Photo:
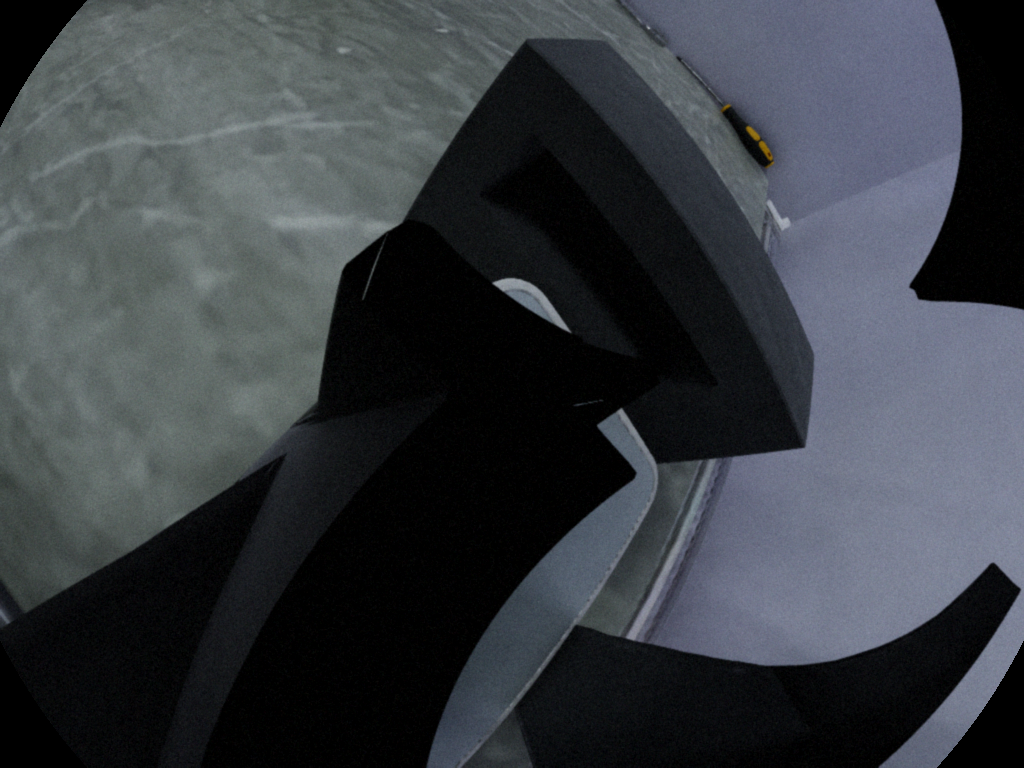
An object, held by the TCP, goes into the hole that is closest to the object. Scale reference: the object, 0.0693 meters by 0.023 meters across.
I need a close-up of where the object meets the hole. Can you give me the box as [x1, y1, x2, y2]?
[330, 70, 860, 600]
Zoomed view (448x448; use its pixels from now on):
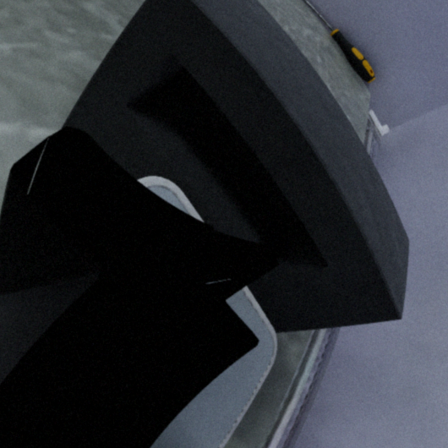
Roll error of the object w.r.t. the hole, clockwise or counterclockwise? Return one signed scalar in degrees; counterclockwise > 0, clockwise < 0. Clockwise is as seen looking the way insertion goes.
-10
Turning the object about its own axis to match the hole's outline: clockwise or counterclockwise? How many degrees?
10° counterclockwise
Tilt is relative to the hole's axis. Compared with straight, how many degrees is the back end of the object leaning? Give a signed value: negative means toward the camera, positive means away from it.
+7°
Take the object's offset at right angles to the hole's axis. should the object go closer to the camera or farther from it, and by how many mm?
closer to the camera, 17.4 mm
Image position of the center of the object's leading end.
[206, 268]
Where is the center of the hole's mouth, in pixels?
[228, 180]
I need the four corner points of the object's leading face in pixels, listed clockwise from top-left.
[121, 192], [172, 174], [280, 336], [227, 326]
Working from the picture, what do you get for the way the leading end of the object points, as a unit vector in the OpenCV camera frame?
[0.58, -0.71, 0.40]
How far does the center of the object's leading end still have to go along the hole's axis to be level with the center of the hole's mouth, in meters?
0.0154 m
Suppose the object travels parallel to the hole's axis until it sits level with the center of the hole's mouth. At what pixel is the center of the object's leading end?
[230, 236]
